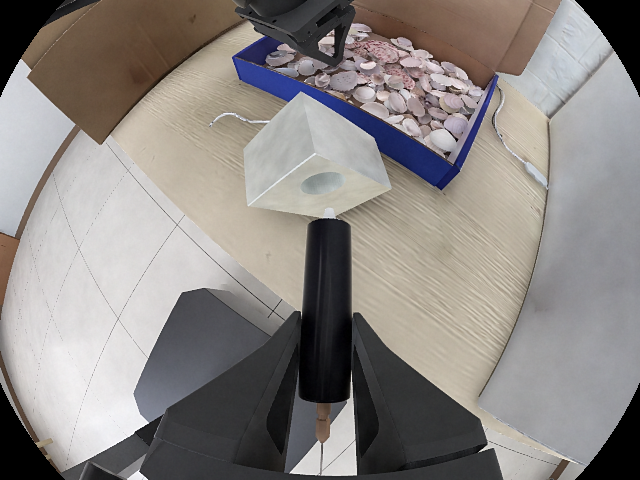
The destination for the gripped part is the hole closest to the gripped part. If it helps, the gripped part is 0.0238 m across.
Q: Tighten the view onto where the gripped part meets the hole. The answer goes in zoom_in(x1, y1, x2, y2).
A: zoom_in(210, 130, 480, 400)
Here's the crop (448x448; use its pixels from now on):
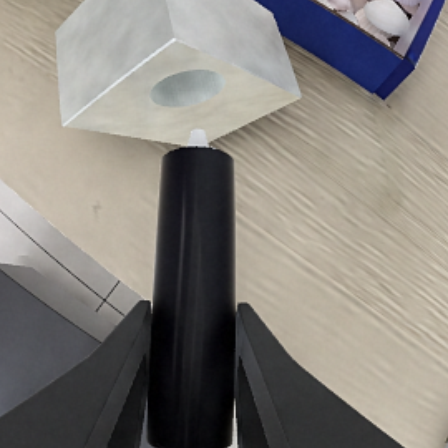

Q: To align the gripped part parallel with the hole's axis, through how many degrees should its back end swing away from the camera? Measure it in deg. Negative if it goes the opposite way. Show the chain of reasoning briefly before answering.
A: If it were straight, the gripped part would be seen about 69° from end-on
It's seen about 59° from end-on
Its back end leans 69 - 59 = 10° nearer to the camera, so its leading end points further from the camera
Answer: +10
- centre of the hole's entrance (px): (187, 89)
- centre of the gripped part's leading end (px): (198, 132)
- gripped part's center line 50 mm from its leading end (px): (194, 282)
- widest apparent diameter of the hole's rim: 76 px
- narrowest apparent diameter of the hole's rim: 34 px
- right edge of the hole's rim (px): (225, 81)
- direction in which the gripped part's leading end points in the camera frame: [0.03, -0.91, 0.40]
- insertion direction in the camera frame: [-0.19, -0.95, 0.24]
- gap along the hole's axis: 16.1 mm
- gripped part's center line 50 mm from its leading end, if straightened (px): (229, 281)
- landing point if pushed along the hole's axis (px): (188, 90)
